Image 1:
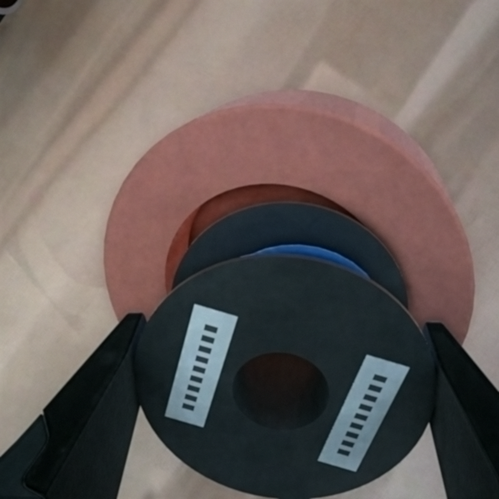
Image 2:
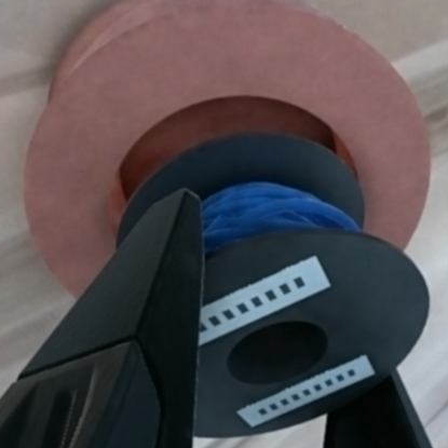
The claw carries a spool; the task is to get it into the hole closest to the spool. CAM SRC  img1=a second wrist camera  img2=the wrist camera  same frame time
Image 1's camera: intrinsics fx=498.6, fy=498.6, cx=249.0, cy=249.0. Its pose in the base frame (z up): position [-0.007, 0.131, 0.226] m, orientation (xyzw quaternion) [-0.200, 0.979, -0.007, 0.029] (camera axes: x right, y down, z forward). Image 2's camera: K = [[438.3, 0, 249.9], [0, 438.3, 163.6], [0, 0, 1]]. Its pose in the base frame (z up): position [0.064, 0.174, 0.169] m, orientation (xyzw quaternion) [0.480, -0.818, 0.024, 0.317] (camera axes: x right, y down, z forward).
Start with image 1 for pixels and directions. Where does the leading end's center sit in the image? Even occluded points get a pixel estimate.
[286, 312]

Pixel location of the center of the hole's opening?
[273, 295]

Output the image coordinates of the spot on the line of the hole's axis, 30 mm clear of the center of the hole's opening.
[252, 351]

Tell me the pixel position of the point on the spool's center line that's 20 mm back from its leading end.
[283, 351]

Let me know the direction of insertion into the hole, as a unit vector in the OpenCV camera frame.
[0.23, -0.40, 0.89]

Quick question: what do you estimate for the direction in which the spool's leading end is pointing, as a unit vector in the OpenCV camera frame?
[0.11, -0.41, 0.91]

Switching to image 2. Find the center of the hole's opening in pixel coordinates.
[238, 213]

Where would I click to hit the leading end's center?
[245, 239]

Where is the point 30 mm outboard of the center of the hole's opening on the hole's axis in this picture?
[252, 288]

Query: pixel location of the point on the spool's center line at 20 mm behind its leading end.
[261, 294]

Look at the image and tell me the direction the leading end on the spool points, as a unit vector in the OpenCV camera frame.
[-0.21, -0.55, 0.81]

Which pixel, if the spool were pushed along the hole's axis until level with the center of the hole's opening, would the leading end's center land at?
[243, 228]

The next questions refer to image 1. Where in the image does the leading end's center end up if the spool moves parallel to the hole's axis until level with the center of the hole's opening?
[289, 303]

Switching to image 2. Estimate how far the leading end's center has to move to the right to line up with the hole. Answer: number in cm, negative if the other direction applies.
-0.06

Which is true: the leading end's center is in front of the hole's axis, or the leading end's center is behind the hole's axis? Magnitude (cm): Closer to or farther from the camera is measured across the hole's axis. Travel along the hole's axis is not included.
behind, 0.55 cm

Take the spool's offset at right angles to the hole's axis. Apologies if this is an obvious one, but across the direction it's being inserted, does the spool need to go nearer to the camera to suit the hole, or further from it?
nearer

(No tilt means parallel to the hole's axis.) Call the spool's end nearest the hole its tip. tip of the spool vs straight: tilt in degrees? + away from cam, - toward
-6°

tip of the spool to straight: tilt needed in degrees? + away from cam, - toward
+6°

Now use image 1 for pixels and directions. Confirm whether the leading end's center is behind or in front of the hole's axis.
behind

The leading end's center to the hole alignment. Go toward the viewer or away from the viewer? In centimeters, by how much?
toward, 0.10 cm

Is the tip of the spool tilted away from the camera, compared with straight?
Yes

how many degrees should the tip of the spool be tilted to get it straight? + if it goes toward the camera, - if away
+2°
